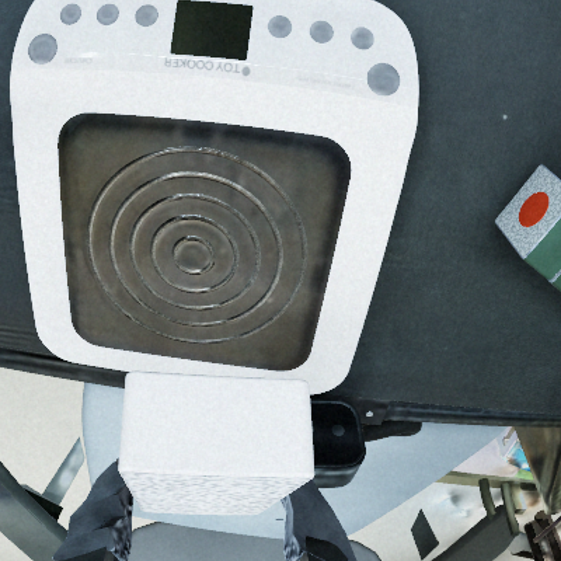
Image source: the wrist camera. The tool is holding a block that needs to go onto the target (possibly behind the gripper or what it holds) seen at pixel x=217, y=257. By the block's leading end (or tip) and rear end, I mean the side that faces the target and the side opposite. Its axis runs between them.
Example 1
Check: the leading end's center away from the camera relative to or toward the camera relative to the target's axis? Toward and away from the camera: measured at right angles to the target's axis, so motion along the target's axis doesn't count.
toward

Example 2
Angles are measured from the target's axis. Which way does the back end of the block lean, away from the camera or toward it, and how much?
Away from the camera, 24.6 degrees.

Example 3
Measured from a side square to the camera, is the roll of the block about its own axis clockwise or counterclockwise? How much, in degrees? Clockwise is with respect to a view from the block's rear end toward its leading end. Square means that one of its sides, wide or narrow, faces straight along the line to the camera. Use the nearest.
clockwise, 3.5 deg

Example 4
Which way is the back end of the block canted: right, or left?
It's canted right.

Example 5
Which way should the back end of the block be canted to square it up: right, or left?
It should be canted left.

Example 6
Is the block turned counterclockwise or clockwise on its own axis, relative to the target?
clockwise

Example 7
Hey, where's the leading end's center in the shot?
(208, 421)

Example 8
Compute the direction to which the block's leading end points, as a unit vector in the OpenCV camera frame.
[0.00, -0.86, 0.52]

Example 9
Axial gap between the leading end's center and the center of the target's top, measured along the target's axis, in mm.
90 mm

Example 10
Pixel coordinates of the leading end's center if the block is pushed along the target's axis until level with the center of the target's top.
(235, 253)

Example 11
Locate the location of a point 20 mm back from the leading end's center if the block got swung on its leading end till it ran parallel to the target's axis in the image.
(198, 483)
